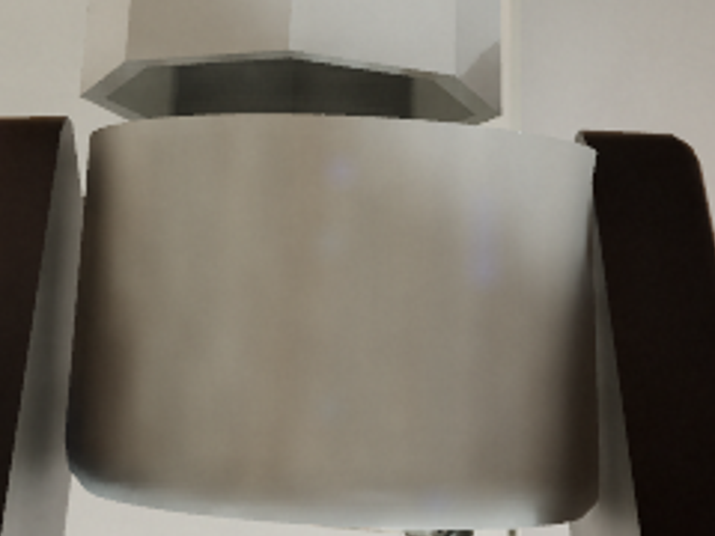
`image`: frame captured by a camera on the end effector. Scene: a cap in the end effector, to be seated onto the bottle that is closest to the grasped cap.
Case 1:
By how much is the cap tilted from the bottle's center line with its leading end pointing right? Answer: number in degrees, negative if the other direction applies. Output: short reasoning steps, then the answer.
Leading end at (343, 152)
10 mm back along its center line: (337, 328)
If it were straight, that would be at (336, 327)
The difference has a component of 2.1 px right
At about 17.56 px/mm, that's 2.1 / 17.56 = 0.1 mm
Its rear end leans asin(0.1 / 10) = 1° that way, so its leading end points left
Answer: -1
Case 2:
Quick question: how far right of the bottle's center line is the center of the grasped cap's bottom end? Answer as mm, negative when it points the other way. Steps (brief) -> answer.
Leading end at (343, 152), bottle at (290, 108)
Gap along the axis ≈ 2.0 mm
Pushed straight on, it lands at (345, 119)
Its miss has a component of 54.7 px right
Scale that way ≈ 16.9 px/mm
Offset = 54.7 / 16.9 = 3.2 mm
Answer: 3.2
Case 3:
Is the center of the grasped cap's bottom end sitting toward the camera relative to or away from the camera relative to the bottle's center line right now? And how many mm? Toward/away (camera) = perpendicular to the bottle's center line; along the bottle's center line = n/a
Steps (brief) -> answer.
Leading end at (343, 152), bottle at (290, 108)
Gap along the axis ≈ 2.0 mm
Pushed straight on, it lands at (345, 119)
Its miss has a component of 7.5 px away from the camera
Scale that way ≈ 3.89 px/mm
Offset = 7.5 / 3.89 = 1.9 mm
Answer: Away, 1.9 mm
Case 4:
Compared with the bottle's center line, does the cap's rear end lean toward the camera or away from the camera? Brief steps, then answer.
If it were straight, the cap would be seen about 78° from end-on
It's seen about 83° from end-on
Its rear end leans 83 - 78 = 5° away from the camera, so its leading end points toward the camera
Answer: Away
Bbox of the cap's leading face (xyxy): [89, 114, 602, 180]
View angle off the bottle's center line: 77°
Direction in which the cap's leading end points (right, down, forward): [0.05, -0.95, 0.29]
